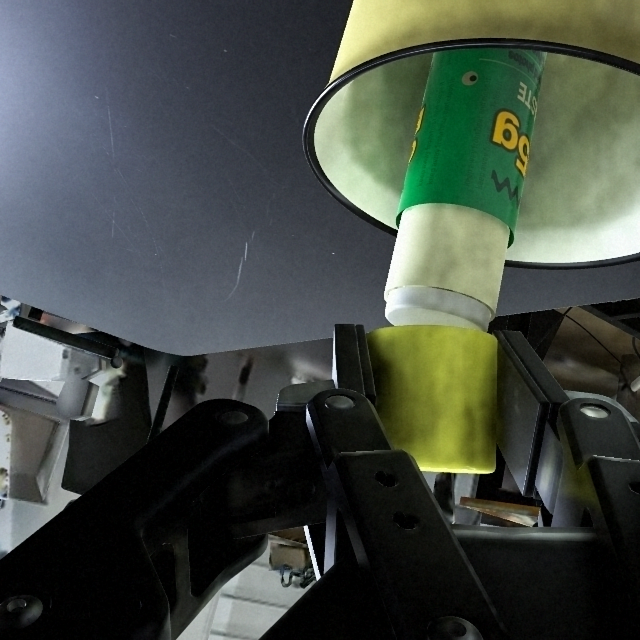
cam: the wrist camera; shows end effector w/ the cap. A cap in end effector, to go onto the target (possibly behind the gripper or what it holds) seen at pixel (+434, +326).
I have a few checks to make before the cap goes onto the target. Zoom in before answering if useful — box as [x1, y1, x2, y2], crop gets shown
[330, 270, 580, 520]
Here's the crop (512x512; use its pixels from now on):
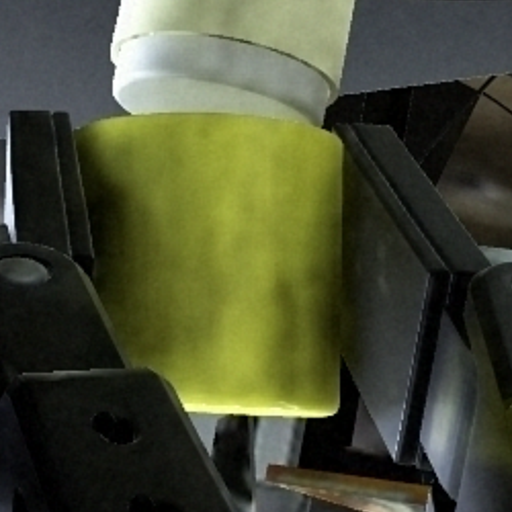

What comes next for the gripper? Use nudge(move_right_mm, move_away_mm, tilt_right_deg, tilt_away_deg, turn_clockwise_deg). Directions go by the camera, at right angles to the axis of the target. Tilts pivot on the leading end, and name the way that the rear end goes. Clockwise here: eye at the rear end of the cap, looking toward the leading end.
nudge(0.3, 4.8, -10, -4, 0)

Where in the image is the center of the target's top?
[214, 115]

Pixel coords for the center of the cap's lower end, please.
[205, 141]

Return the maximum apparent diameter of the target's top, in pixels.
213 px

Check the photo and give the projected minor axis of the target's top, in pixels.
62 px

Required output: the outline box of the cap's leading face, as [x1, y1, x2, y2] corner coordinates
[72, 111, 341, 166]

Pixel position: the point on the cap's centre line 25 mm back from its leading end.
[200, 364]

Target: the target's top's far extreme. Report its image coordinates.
[208, 143]

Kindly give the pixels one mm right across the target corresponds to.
8.6

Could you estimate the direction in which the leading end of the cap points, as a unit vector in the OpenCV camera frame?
[0.06, -0.97, 0.22]

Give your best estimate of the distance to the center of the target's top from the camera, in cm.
17.5 cm

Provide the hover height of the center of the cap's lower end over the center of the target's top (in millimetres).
4.8 mm

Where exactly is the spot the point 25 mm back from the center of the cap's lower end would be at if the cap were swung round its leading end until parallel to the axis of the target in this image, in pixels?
[161, 357]

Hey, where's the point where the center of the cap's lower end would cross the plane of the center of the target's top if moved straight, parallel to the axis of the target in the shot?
[214, 102]

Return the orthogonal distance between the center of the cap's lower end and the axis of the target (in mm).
4.8 mm
